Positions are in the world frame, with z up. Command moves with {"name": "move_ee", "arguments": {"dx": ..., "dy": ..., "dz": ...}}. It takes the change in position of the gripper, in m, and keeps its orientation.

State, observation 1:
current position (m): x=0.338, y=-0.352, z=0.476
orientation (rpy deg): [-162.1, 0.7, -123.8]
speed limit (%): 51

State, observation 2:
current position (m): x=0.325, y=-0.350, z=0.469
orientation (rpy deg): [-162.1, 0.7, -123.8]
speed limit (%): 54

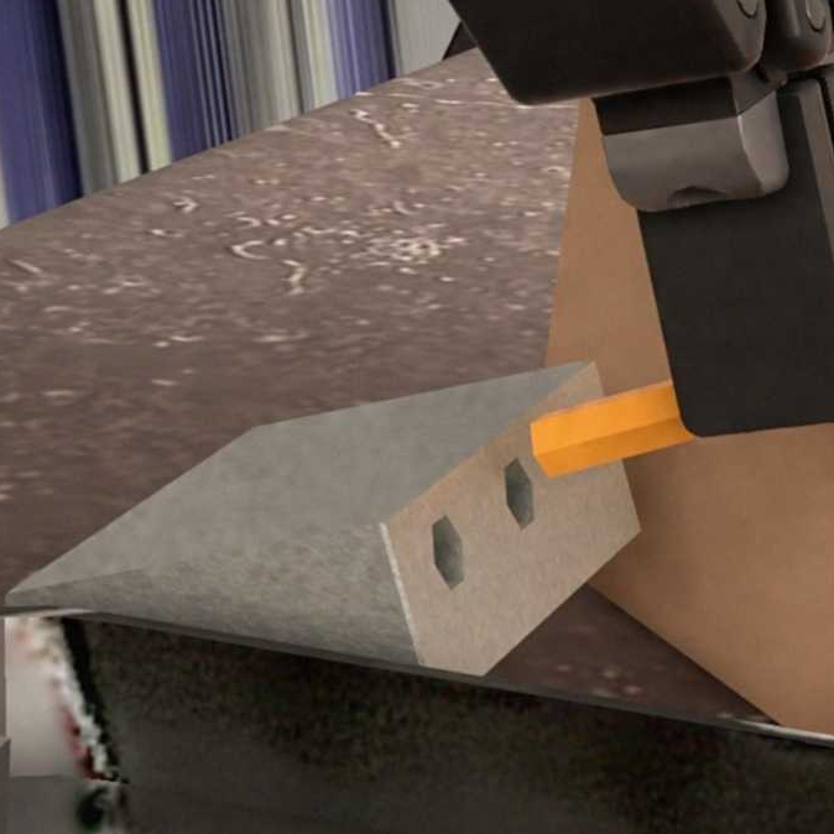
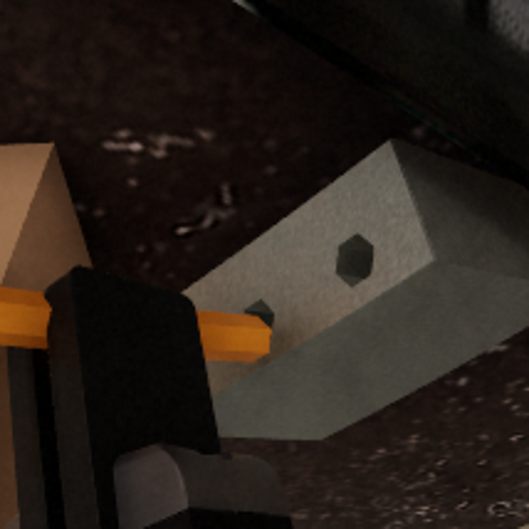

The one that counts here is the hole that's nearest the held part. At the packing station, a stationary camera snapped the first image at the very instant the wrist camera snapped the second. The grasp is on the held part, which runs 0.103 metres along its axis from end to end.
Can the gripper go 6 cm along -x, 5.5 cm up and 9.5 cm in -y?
{"name": "move_ee", "arguments": {"dx": -0.060, "dy": -0.095, "dz": 0.055}}

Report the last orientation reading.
[-162.1, 0.7, -123.8]
